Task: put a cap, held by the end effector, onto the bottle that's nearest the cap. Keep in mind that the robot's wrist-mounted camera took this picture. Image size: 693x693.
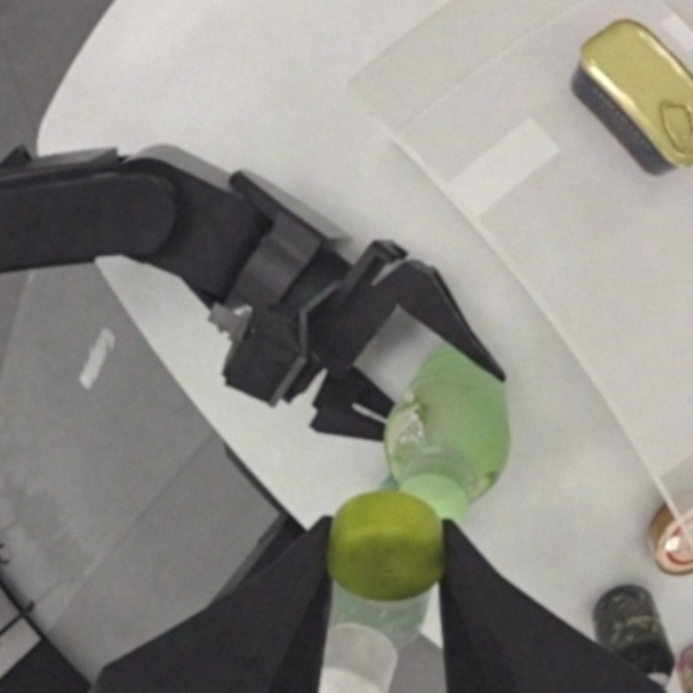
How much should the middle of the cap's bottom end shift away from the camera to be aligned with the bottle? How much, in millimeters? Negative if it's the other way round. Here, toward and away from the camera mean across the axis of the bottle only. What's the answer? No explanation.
11.3
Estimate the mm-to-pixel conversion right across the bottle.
2.8
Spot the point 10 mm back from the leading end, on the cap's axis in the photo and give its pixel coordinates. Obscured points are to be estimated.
(385, 559)
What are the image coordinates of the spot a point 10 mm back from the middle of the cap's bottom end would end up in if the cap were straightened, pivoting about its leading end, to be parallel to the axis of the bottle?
(377, 556)
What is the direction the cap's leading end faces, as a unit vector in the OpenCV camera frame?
[0.02, -0.38, 0.92]
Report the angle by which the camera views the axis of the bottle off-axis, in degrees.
35 degrees
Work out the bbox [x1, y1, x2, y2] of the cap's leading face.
[331, 490, 442, 568]
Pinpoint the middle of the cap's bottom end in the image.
(386, 532)
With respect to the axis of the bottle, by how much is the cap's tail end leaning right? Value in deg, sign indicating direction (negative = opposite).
12
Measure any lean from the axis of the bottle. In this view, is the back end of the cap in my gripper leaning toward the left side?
No
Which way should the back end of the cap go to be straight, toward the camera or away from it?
Toward the camera, by 4°.
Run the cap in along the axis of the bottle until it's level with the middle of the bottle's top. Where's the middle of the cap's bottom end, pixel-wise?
(410, 470)
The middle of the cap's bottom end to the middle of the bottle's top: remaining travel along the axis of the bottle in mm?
35.8 mm
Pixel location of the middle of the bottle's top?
(431, 504)
